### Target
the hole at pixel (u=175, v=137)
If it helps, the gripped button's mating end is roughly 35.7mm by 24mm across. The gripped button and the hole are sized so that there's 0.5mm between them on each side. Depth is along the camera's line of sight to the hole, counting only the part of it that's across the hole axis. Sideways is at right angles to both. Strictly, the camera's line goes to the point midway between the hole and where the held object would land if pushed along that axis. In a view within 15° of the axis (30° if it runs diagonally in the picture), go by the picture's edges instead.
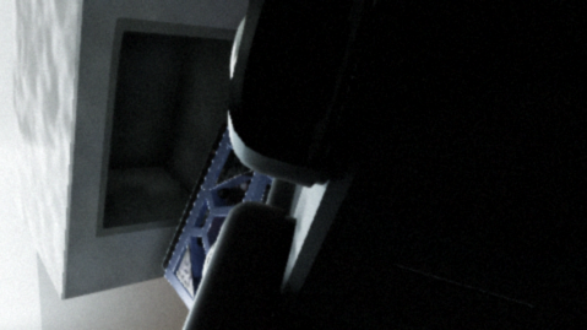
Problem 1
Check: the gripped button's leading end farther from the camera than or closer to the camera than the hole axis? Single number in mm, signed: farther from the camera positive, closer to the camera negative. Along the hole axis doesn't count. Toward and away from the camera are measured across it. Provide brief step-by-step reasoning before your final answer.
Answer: Leading end at (227, 201), hole at (175, 137)
Gap along the axis ≈ 1.0 mm
Pushed straight in, it lands at (225, 199)
Its miss has a component of 77.1 px farther from the camera
Scale that way ≈ 3.62 px/mm
Offset = 77.1 / 3.62 = 21.3 mm
So: 21.3

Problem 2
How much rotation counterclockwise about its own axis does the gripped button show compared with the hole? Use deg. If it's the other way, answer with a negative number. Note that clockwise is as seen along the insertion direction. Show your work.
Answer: Across its leading end, its midline runs from (198, 265) to (261, 128)
Matched to the hole, that would run from (211, 264) to (247, 126)
So it's rolled about 13° clockwise
So: -13

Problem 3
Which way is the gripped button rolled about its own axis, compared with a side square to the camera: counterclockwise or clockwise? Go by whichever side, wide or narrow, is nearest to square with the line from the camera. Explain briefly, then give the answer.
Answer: Across its leading end, its midline runs from (198, 265) to (261, 128)
Square to the camera, that would run from (174, 260) to (281, 142)
So it's rolled about 26° counterclockwise
So: counterclockwise

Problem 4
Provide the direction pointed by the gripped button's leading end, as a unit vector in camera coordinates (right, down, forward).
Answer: [-0.57, -0.53, 0.63]

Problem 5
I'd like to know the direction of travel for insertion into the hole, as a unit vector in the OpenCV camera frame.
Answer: [-0.56, -0.53, 0.63]

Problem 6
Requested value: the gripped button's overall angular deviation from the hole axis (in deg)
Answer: 0°
